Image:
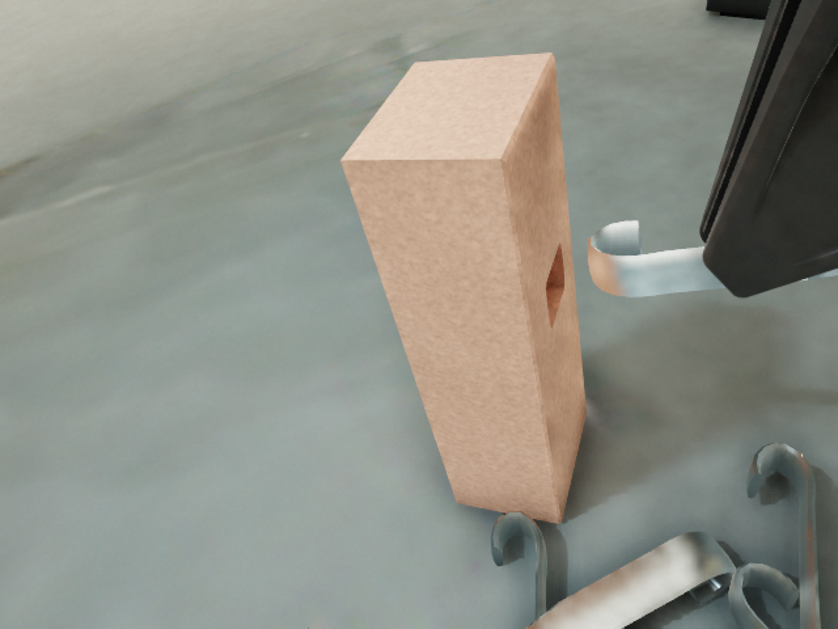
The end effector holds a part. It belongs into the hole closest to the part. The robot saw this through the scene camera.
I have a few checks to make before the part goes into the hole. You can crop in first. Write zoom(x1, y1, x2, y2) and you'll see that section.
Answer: zoom(510, 150, 730, 370)
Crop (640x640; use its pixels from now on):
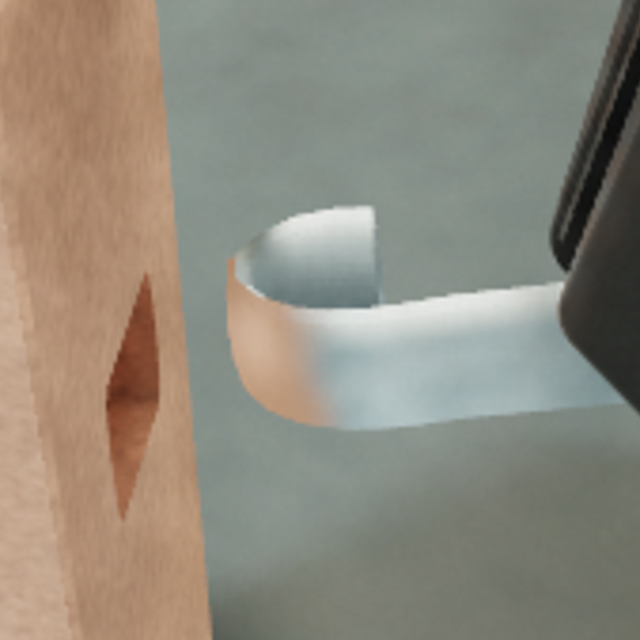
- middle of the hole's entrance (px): (134, 396)
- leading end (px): (231, 327)
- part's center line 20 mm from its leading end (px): (541, 297)
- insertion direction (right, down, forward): [-0.92, -0.08, 0.39]
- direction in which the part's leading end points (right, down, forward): [-0.93, 0.07, 0.37]
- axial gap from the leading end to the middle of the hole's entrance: 6.2 mm
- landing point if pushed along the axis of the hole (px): (142, 322)
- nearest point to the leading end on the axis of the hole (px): (224, 402)

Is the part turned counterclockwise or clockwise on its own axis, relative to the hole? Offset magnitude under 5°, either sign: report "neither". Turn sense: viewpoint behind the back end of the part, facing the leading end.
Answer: neither

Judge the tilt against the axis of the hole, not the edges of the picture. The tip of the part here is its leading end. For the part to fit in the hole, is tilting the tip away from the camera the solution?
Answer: Yes

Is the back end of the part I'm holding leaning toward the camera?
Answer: No.

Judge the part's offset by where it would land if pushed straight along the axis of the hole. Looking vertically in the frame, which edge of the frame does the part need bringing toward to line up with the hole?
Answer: The bottom edge

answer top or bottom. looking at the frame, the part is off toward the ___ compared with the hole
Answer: top

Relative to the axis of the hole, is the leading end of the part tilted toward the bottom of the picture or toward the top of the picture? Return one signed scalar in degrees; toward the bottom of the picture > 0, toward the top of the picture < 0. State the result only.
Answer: 8.6
